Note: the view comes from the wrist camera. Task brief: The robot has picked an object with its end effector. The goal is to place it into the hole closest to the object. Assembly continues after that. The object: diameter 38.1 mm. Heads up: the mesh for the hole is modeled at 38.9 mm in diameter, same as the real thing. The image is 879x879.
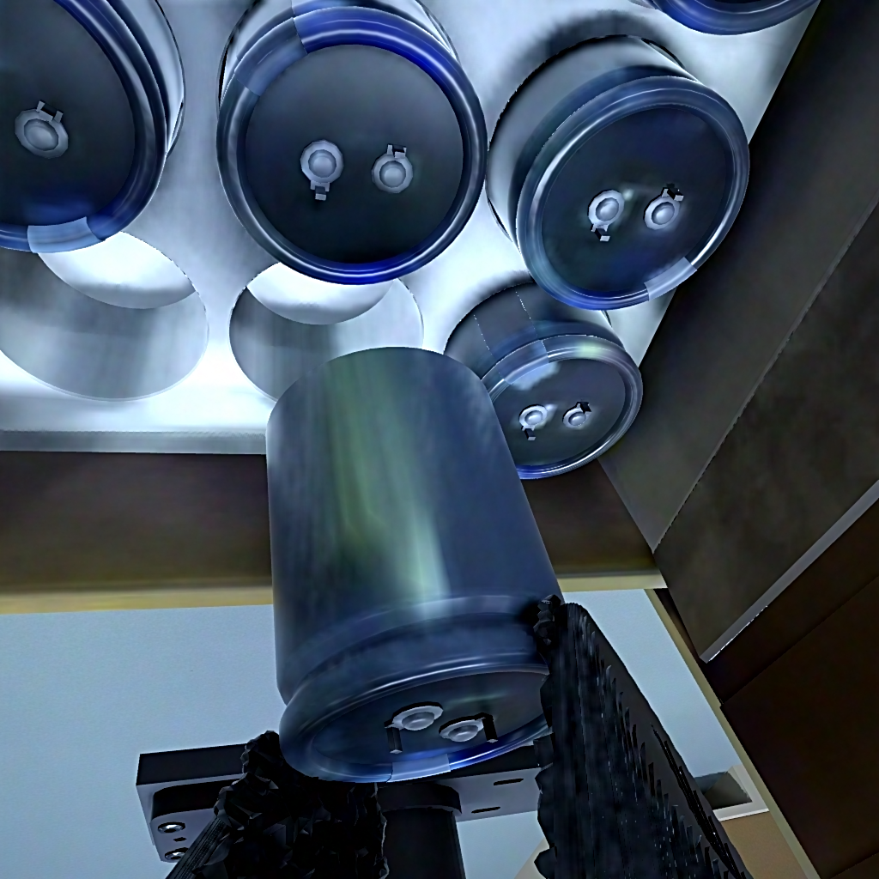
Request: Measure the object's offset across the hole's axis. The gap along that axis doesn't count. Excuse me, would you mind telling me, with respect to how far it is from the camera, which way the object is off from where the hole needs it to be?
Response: Too near the camera
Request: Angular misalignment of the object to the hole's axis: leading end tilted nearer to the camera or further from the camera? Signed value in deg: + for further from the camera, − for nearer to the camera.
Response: -3
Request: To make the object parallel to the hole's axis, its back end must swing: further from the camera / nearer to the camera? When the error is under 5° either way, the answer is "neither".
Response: neither
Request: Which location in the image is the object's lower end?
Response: (381, 429)
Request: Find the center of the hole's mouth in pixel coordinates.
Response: (328, 340)
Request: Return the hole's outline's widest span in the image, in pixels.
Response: 194 px
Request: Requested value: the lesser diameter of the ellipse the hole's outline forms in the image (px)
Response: 155 px
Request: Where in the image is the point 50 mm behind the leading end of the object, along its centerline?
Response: (442, 731)
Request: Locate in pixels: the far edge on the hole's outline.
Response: (339, 410)
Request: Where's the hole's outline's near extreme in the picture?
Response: (314, 253)
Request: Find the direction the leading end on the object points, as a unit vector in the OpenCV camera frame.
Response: [-0.21, -0.74, 0.64]
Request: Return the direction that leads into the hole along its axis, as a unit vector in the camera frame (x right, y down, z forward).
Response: [-0.18, -0.70, 0.69]
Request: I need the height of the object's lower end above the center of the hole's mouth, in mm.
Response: 32.3 mm
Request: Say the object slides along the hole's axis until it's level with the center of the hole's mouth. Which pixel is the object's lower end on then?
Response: (362, 320)
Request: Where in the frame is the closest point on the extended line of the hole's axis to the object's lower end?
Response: (339, 451)
